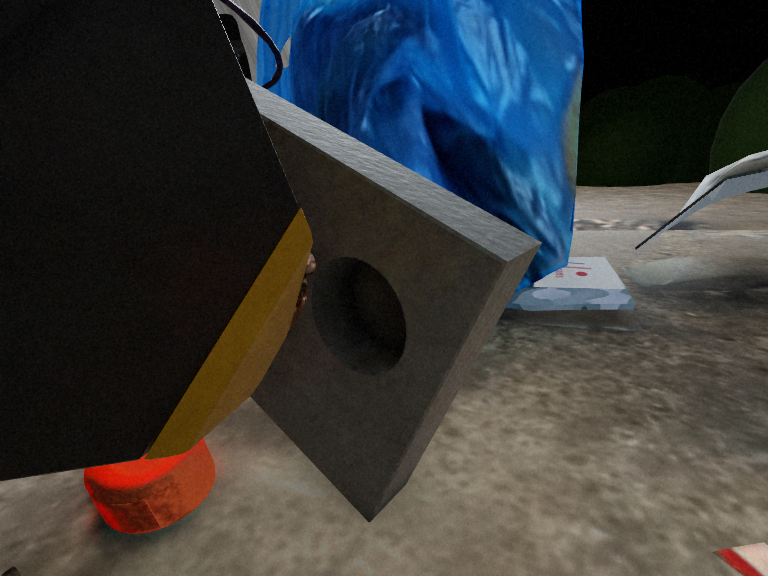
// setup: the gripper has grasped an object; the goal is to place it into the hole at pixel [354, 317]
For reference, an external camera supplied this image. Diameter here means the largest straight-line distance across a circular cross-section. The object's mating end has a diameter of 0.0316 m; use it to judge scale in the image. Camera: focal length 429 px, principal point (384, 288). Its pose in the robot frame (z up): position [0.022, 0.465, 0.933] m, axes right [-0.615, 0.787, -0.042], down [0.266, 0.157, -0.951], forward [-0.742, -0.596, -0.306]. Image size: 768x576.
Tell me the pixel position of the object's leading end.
(307, 262)

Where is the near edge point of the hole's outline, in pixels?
(400, 304)

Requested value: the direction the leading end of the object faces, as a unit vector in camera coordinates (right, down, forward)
[0.62, -0.27, 0.73]

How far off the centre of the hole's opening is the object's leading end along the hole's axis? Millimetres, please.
0.8 mm

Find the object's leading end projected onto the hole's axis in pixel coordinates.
(352, 318)

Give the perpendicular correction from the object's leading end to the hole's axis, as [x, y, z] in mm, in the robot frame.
[0.0, 16.0, -13.7]

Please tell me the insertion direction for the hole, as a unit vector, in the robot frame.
[-1.00, 0.00, 0.00]

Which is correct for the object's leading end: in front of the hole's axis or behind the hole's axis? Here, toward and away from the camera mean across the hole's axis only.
behind

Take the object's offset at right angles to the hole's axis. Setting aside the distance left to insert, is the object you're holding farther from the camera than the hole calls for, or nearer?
Farther

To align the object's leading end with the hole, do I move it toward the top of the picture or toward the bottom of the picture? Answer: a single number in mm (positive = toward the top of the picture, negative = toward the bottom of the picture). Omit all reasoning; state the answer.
-19.0

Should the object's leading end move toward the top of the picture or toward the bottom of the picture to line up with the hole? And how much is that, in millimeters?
down, 19.0 mm

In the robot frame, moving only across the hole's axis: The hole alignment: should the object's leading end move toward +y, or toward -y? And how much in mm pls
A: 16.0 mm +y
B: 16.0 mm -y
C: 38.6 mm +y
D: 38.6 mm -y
A

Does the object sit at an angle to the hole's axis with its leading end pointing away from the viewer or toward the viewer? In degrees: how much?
toward, 1°

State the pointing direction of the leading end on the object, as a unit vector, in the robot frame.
[-1.00, 0.01, 0.00]
